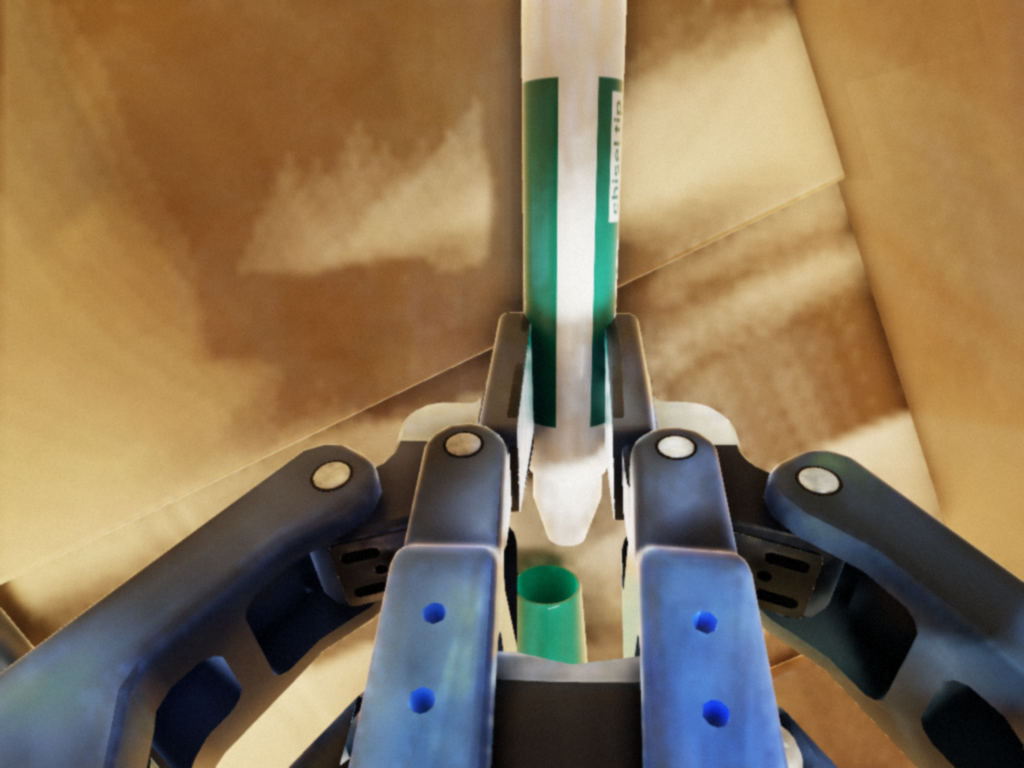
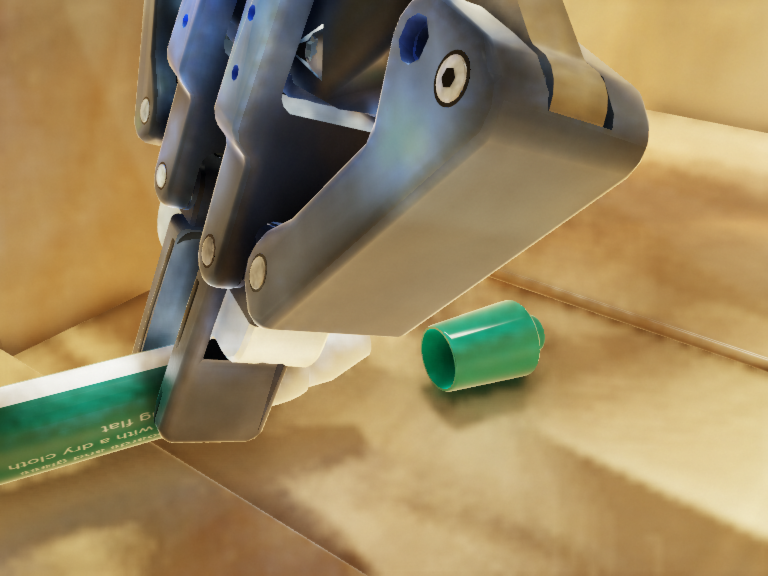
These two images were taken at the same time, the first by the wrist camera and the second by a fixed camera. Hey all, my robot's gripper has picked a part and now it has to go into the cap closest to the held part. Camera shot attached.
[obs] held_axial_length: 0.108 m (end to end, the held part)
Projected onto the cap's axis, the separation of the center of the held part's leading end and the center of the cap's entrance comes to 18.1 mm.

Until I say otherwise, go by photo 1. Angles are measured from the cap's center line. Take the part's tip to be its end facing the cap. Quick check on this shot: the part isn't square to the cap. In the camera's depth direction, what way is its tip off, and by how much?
Toward the camera, 2.3°
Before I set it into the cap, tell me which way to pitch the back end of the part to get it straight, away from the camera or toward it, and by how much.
Toward the camera by 2.3°
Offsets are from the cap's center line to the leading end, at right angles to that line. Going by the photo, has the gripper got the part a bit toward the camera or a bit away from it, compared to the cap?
A bit toward the camera, 7.9 mm.
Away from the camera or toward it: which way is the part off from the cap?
toward
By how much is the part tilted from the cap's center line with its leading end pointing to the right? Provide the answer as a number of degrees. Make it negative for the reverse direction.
-1.2
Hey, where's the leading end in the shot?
[566, 536]
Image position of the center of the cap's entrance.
[546, 584]
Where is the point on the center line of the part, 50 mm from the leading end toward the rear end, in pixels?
[569, 308]
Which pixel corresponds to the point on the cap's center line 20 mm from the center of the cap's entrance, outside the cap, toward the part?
[545, 510]
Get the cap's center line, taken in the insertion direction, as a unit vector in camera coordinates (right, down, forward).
[0.04, 0.94, 0.33]
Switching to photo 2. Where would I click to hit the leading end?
[363, 338]
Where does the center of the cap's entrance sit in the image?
[438, 358]
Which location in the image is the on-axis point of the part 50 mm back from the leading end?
[140, 398]
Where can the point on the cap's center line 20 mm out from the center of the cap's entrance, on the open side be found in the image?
[362, 379]
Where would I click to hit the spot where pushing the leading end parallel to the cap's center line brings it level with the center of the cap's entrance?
[431, 321]
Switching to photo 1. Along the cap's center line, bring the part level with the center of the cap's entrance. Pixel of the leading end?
[567, 605]
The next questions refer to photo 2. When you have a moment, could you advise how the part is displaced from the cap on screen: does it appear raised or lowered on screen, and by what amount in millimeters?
Raised, 9.0 mm
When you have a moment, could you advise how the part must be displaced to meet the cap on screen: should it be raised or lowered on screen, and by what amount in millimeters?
Lowered, 9.0 mm
